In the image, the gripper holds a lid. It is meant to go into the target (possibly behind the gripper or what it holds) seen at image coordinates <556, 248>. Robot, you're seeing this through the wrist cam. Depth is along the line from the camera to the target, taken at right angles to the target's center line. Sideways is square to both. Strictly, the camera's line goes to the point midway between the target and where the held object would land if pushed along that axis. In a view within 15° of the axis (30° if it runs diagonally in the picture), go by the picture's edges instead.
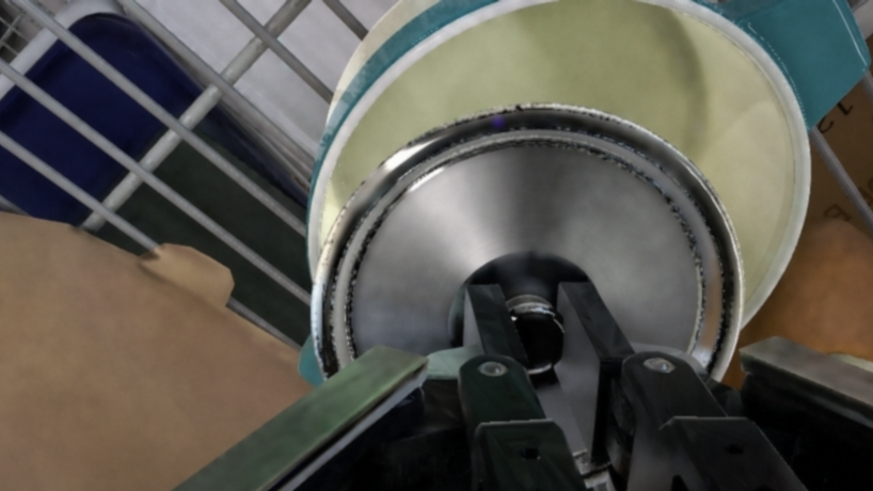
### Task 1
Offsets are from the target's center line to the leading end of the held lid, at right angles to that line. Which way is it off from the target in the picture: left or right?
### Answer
Left

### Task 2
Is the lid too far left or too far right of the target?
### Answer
left

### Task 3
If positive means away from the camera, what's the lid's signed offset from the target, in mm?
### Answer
+1.1 mm

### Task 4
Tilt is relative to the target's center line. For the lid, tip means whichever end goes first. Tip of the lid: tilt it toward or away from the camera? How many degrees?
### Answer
Toward, 14°

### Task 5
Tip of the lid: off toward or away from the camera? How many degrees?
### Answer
Away, 14°

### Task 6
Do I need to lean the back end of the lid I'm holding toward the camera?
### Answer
No.
